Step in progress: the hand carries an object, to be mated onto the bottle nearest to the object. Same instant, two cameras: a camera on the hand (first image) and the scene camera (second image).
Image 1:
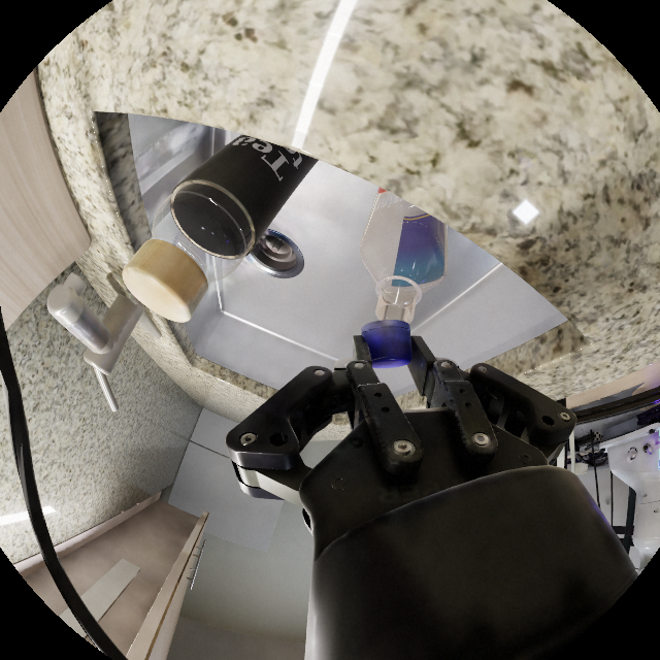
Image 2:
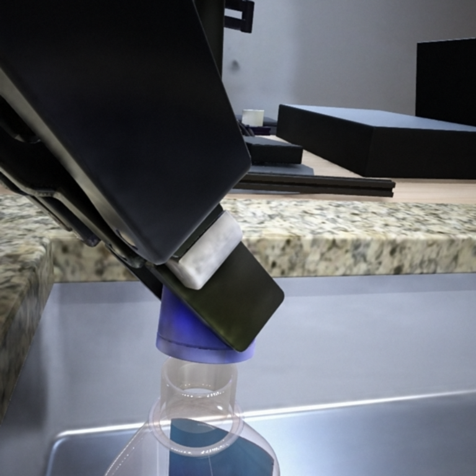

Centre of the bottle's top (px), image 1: (394, 315)
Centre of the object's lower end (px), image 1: (385, 327)
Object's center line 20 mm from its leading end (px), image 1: (387, 359)
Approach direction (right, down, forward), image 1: [0.28, -0.83, 0.48]
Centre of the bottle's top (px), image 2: (199, 370)
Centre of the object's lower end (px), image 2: (205, 348)
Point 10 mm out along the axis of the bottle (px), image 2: (201, 344)
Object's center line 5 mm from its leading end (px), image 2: (207, 332)
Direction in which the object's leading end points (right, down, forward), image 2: [-0.11, 0.99, 0.01]
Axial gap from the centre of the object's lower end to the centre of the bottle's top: 11.5 mm
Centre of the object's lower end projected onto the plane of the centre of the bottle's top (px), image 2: (203, 378)
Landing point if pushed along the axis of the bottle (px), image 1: (388, 312)
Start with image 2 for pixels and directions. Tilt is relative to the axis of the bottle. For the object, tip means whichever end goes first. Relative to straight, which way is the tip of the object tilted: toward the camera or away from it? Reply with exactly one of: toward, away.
toward
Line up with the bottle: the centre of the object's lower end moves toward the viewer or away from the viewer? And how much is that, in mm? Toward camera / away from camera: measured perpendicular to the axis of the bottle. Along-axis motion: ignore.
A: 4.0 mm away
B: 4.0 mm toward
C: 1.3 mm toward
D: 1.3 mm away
A
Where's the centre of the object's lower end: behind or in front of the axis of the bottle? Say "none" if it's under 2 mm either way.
In front
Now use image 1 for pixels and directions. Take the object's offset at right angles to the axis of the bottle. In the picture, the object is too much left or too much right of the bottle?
Too much left
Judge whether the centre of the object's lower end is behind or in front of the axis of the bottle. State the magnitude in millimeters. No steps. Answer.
In front, 1.1 mm
